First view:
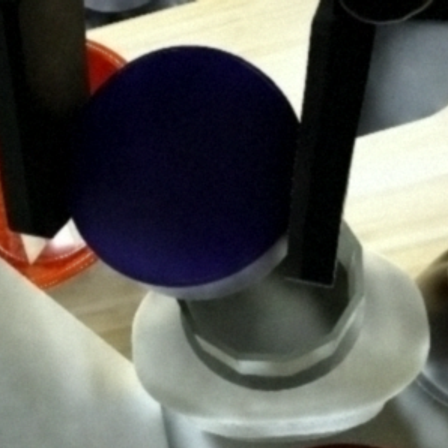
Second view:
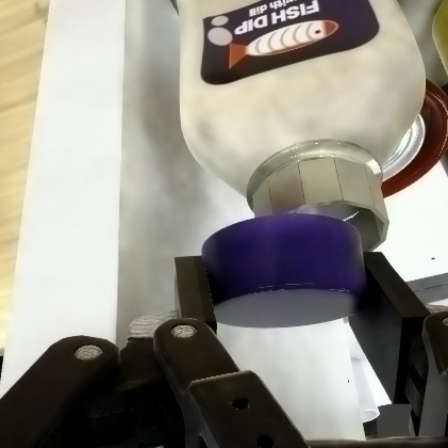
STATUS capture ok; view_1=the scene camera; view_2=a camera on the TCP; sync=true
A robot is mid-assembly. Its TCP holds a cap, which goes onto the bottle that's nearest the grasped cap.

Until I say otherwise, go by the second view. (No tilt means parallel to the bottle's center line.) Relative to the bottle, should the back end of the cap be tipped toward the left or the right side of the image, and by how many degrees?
Toward the right side, 2.8 degrees

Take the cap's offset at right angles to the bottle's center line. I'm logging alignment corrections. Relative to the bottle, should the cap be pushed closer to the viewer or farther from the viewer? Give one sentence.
It should be pushed farther from the viewer.

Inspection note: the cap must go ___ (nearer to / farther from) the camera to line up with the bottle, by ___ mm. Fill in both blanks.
Farther from, 13.9 mm

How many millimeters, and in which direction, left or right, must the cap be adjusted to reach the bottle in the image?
11.6 mm, right

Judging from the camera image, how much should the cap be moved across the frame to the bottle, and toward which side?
11.6 mm toward the right

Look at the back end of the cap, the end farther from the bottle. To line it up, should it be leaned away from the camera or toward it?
Toward it

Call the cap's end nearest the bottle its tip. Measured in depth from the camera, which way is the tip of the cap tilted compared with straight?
Toward the camera
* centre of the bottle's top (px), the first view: [265, 269]
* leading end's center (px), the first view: [197, 190]
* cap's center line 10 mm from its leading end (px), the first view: [186, 175]
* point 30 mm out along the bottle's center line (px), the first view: [257, 198]
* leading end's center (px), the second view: [278, 243]
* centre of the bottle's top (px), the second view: [322, 238]
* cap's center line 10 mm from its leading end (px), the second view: [281, 281]
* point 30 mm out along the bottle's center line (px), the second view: [341, 339]
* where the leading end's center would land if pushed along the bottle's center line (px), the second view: [274, 218]
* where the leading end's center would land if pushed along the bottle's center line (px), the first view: [202, 208]
